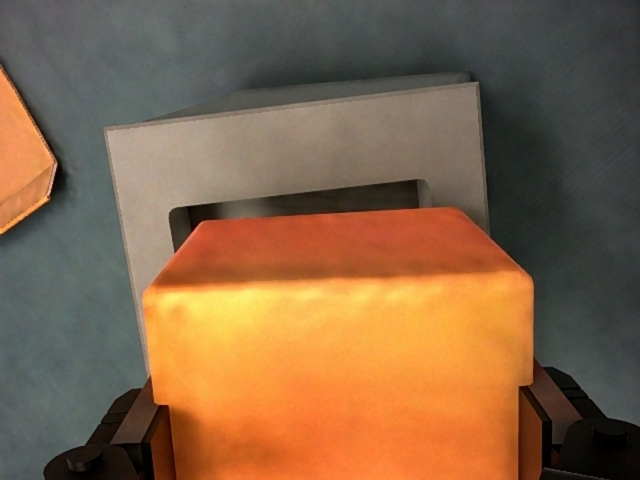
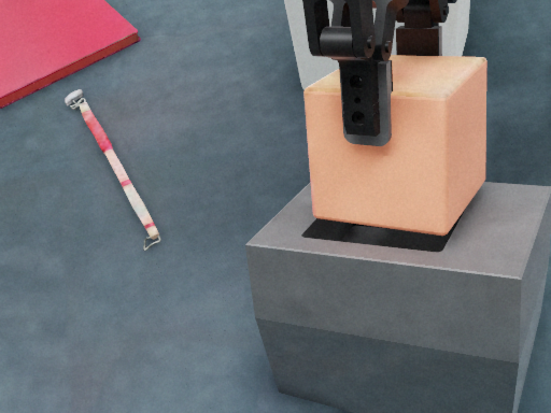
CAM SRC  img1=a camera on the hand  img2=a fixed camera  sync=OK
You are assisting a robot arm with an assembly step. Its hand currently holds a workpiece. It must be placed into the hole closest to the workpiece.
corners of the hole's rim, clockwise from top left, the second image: [350, 181], [475, 191], [441, 253], [299, 236]
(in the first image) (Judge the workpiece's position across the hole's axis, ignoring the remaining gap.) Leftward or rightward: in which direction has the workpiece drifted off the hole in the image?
Rightward
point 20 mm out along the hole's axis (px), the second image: [388, 177]
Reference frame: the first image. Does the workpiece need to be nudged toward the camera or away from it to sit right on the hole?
Toward it
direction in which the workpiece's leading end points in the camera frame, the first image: [0.00, -0.21, 0.98]
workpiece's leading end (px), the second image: [401, 199]
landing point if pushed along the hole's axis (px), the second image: [402, 209]
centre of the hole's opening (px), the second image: [390, 213]
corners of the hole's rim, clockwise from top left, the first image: [167, 208], [430, 177], [451, 417], [205, 445]
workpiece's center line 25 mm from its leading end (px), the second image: [400, 153]
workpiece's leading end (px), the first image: [336, 334]
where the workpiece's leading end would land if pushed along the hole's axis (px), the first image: [336, 328]
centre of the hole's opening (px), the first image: [313, 316]
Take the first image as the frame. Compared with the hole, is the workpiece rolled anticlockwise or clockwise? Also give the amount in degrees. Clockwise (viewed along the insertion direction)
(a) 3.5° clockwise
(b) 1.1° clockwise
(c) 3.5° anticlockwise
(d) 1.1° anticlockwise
a
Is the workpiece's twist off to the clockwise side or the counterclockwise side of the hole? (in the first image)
clockwise
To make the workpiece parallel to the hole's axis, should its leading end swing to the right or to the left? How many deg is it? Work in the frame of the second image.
right, 0.5°
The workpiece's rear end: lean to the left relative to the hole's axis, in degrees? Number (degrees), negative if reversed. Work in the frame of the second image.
-0.5
